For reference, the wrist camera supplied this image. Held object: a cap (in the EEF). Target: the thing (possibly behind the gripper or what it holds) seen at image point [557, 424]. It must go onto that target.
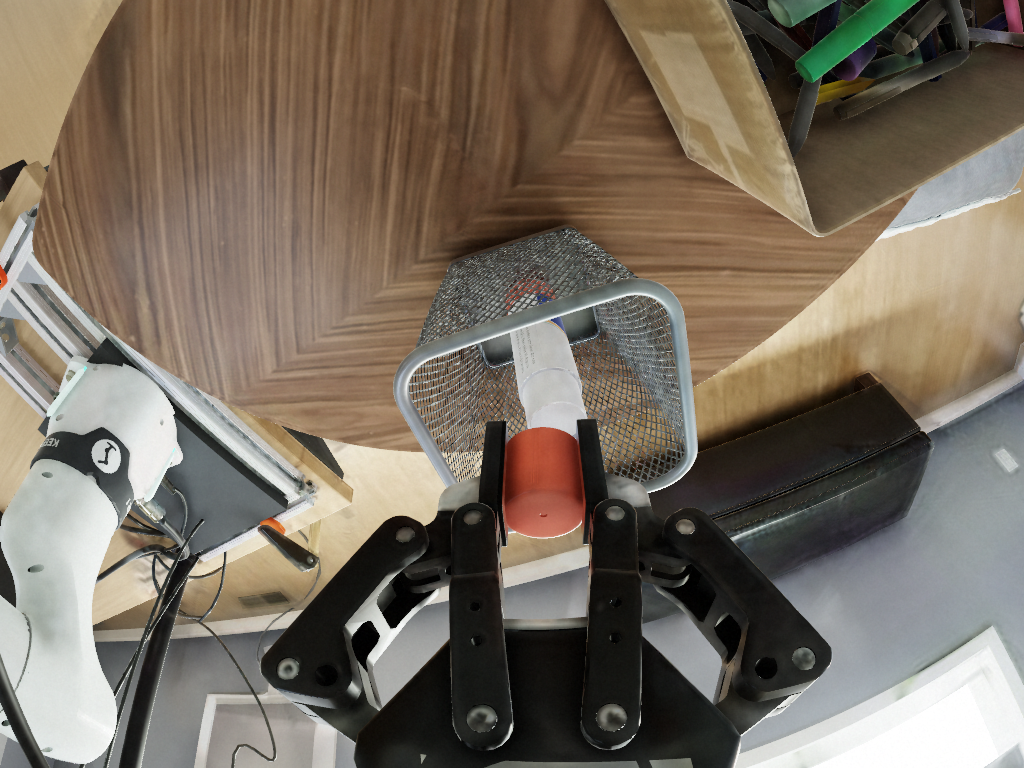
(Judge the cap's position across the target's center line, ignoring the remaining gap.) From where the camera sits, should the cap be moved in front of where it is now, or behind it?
behind
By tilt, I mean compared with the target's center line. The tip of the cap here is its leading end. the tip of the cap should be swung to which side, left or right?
left
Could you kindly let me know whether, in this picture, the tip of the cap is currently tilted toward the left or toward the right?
The tip is tilted toward the right.
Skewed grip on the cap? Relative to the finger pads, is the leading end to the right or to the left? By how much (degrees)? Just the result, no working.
0.4° right
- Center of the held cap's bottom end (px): (542, 455)
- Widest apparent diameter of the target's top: 60 px
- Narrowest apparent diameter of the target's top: 43 px
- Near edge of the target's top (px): (553, 402)
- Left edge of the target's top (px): (527, 430)
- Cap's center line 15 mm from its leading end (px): (543, 488)
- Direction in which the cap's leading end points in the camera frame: [0.03, -0.62, 0.79]
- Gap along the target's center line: 20.4 mm
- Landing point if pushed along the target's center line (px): (535, 415)
